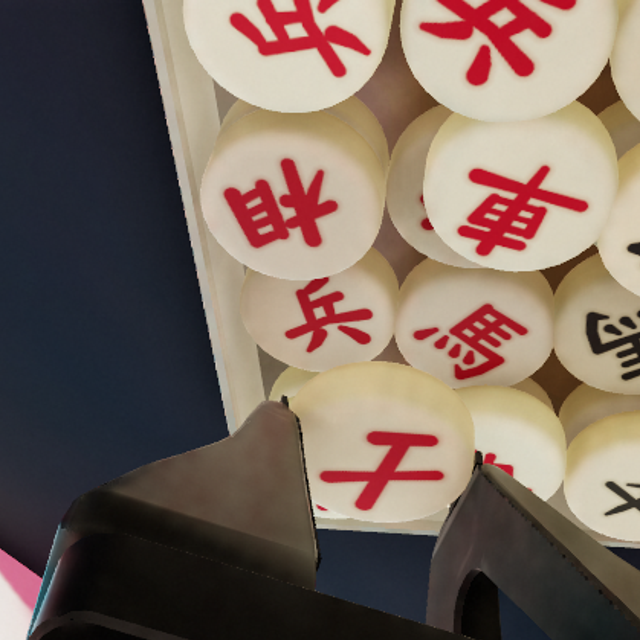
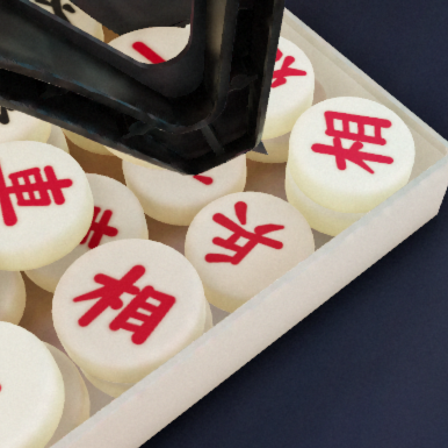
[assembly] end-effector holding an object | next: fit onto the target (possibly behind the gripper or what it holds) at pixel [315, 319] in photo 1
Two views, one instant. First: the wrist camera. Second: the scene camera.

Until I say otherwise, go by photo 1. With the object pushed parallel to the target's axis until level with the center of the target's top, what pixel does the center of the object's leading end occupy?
x=399, y=293
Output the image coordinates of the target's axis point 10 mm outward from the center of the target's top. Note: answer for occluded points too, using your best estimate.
x=306, y=360
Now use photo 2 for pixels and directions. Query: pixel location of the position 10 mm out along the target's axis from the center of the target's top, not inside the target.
x=250, y=211
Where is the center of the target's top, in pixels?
x=250, y=239
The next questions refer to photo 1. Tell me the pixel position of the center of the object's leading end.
x=381, y=420
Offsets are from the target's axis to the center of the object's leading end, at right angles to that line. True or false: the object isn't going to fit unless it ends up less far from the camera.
False
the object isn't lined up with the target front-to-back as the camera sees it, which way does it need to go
back, away from the camera
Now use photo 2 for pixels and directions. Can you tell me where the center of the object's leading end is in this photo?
x=169, y=116
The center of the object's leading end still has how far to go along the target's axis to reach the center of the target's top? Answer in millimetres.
28 mm
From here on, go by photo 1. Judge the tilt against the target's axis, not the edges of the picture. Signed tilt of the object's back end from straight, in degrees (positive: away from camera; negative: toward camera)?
+2°
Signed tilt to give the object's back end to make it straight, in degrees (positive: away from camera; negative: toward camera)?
-2°
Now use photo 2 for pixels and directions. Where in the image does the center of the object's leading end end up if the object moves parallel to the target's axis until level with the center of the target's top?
x=183, y=211
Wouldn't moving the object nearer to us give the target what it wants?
Yes
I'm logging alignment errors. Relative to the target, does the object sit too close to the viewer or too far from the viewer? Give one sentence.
It sits too far from the viewer.
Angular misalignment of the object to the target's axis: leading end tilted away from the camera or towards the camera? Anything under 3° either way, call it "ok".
ok
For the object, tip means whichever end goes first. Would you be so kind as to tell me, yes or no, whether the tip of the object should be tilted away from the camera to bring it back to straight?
Yes
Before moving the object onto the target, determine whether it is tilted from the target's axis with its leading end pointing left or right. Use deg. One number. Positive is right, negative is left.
-1
